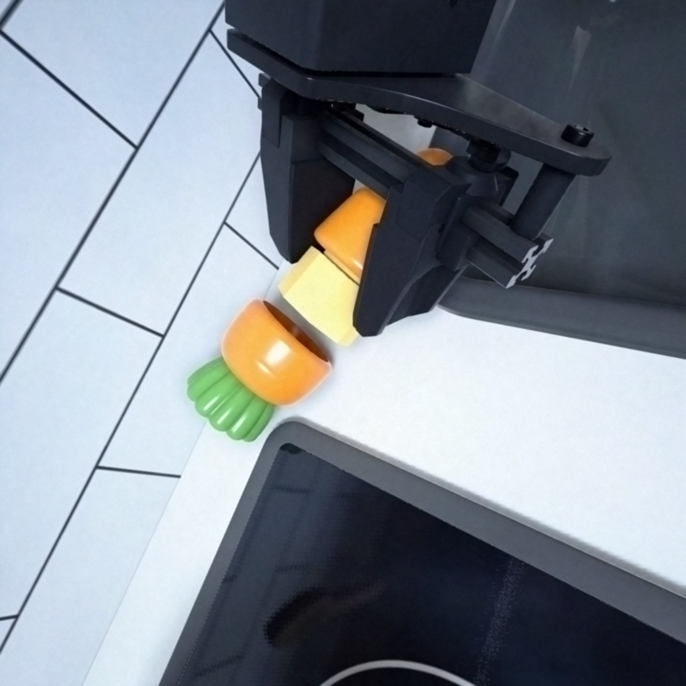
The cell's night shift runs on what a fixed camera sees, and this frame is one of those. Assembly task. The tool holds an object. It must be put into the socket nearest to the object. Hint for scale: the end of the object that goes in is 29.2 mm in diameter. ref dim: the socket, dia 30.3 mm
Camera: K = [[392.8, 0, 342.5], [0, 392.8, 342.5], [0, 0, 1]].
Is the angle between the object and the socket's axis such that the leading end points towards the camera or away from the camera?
Away
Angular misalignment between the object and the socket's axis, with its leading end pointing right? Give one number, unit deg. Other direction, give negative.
3
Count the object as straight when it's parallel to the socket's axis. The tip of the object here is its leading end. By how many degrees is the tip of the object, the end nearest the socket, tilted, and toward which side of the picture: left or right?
3° to the right
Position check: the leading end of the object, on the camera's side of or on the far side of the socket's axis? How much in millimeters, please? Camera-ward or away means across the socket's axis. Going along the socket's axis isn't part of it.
Hard to tell from this view: somewhere between 9.0 mm to the camera's side and 4.0 mm to the far side. I'd look again from closer, or from another side.
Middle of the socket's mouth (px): (296, 331)
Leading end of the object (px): (313, 316)
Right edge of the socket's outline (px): (329, 362)
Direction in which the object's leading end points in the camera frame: [-0.66, 0.74, 0.14]
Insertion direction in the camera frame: [-0.69, 0.72, 0.06]
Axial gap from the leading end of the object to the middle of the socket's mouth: 7.8 mm
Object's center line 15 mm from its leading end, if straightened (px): (343, 284)
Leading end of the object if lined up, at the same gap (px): (312, 315)
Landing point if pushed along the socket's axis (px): (297, 332)
